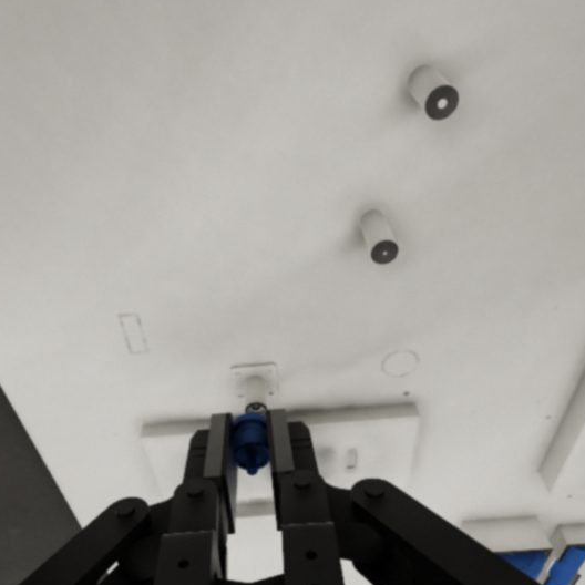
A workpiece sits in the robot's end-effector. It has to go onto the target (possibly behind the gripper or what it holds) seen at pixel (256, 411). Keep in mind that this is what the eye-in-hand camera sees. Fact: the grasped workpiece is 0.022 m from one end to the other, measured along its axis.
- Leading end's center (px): [250, 427]
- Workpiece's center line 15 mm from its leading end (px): [252, 456]
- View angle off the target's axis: 47°
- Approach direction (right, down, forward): [-0.01, -0.69, 0.72]
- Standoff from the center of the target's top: 10.8 mm
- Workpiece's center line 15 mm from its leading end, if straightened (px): [252, 461]
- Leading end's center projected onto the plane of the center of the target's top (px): [250, 406]
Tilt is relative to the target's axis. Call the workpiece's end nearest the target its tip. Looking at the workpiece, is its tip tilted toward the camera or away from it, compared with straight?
away
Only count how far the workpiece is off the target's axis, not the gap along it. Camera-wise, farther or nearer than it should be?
Nearer
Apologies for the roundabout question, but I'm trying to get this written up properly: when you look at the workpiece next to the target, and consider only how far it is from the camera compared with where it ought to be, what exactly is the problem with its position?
It's too close to the camera
